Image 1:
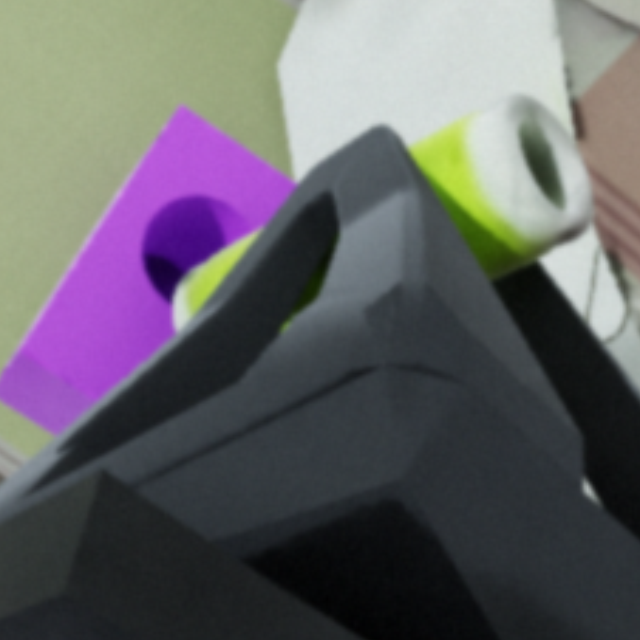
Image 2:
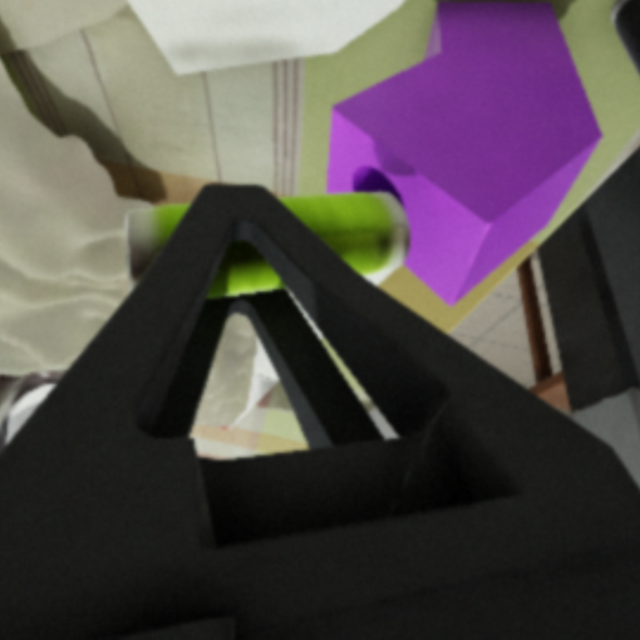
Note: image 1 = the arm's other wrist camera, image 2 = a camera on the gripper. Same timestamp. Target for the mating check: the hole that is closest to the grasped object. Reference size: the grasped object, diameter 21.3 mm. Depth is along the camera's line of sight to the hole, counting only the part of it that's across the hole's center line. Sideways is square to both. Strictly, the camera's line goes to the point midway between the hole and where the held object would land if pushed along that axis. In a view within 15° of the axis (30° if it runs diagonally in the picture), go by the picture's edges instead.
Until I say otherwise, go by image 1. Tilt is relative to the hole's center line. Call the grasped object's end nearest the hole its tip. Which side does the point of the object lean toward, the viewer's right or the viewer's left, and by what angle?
The viewer's left, 21.6°
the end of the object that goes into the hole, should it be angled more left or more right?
right
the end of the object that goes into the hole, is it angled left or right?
left
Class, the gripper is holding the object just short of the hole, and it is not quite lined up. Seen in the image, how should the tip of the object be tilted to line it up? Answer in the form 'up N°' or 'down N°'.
up 9.8°
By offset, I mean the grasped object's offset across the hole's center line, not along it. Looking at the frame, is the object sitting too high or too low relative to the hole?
Too low
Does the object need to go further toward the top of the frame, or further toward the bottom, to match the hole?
Further toward the top
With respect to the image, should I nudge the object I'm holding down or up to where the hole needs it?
up
